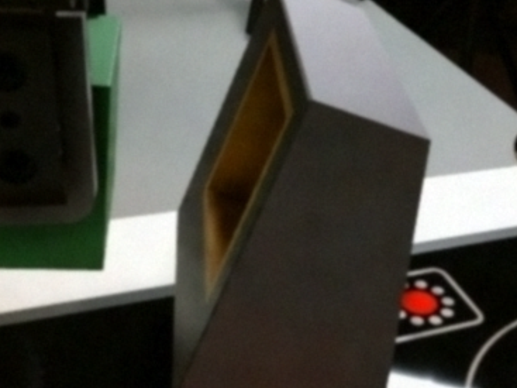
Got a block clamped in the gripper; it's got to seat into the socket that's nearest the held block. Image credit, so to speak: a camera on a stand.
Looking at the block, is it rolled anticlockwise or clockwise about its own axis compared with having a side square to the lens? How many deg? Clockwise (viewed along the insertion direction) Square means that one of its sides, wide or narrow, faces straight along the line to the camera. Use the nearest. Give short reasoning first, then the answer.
Across its leading end, its midline runs from (109, 220) to (116, 47)
Square to the camera, that would run from (107, 233) to (118, 42)
So it's rolled about 26° clockwise
So: clockwise, 26°
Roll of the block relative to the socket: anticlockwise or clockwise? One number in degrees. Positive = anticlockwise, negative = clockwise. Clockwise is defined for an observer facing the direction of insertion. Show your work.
Across its leading end, its midline runs from (109, 220) to (116, 47)
Matched to the socket, that would run from (109, 219) to (116, 48)
So it's rolled about 1° anticlockwise
So: 1
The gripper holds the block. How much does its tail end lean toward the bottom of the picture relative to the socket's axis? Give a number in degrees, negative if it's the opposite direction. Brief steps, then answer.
Leading end at (113, 137)
10 mm back along its center line: (59, 134)
If it were straight, that would be at (62, 122)
The difference has a component of 12.8 px toward the bottom of the picture
At about 5.16 px/mm, that's 12.8 / 5.16 = 2.5 mm
Its tail end leans asin(2.5 / 10) = 14° that way, so its leading end points toward the top of the picture
So: 14
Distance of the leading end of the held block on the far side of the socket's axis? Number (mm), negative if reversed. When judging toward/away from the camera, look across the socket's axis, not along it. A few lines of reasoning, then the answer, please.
Leading end at (113, 137), socket at (241, 157)
Gap along the axis ≈ 27.5 mm
Pushed straight in, it lands at (243, 177)
Its miss has a component of 7.8 px nearer to the camera
Scale that way ≈ 1.02 px/mm
Offset = 7.8 / 1.02 = 7.6 mm
So: -7.6
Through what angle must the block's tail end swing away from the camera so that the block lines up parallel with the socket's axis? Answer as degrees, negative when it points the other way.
-6
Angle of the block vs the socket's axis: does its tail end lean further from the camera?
yes
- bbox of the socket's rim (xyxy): [207, 42, 286, 286]
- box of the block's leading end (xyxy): [103, 16, 121, 271]
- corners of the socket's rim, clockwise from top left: (269, 42), (286, 118), (210, 286), (207, 188)
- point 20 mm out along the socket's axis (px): (151, 129)
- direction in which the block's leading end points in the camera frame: [0.97, 0.06, 0.25]
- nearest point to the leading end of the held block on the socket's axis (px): (116, 118)
